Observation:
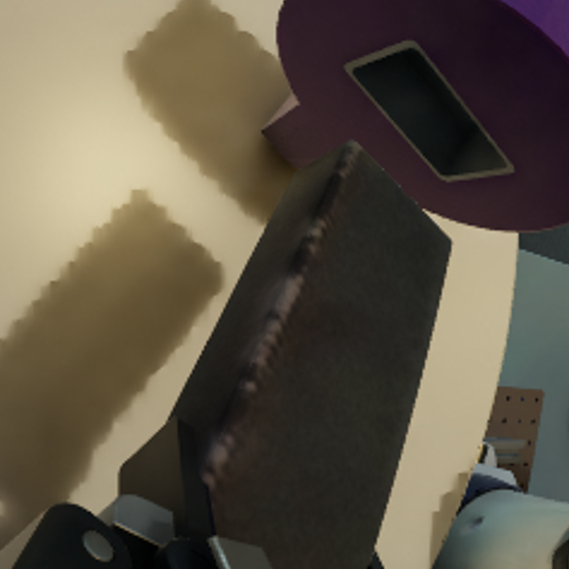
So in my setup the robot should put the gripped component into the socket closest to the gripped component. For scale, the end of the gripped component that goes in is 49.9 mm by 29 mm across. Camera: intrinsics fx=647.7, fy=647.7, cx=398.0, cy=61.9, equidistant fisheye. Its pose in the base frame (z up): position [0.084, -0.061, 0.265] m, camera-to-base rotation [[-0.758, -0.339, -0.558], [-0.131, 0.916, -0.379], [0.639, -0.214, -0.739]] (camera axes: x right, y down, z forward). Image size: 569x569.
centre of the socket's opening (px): (429, 118)
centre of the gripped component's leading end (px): (375, 204)
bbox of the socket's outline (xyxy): [348, 46, 512, 177]
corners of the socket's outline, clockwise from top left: (348, 69), (414, 46), (512, 167), (442, 177)
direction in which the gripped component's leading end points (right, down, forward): [0.23, -0.53, 0.81]
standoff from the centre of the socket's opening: 36.8 mm
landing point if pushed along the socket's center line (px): (428, 122)
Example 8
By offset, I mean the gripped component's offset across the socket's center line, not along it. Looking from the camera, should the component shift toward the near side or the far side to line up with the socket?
Near side
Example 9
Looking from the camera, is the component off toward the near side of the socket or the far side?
Far side
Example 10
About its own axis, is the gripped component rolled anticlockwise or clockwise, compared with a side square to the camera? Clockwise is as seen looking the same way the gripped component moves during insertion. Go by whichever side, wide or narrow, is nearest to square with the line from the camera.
clockwise
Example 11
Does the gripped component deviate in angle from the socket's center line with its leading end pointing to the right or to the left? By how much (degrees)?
9° left
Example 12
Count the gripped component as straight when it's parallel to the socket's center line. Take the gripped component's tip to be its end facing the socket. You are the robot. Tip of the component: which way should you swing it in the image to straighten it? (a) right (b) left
a
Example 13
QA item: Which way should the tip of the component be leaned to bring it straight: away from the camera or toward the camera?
The tip should be leaned 18° toward the camera.
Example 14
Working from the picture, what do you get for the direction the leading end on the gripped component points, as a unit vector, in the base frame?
[-0.45, -0.83, -0.34]
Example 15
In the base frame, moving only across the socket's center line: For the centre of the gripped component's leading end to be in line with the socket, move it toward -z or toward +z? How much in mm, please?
2.3 mm +z
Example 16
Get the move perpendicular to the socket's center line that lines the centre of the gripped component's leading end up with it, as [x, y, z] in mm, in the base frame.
[1.5, -0.8, 2.3]
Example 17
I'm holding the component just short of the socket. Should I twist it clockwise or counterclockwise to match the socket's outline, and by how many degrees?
Clockwise, 3 degrees.
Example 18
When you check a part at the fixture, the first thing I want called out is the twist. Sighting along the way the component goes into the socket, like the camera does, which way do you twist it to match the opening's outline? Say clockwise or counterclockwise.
clockwise
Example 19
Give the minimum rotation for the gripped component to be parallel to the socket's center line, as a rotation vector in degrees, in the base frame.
[-18, 9, 0]
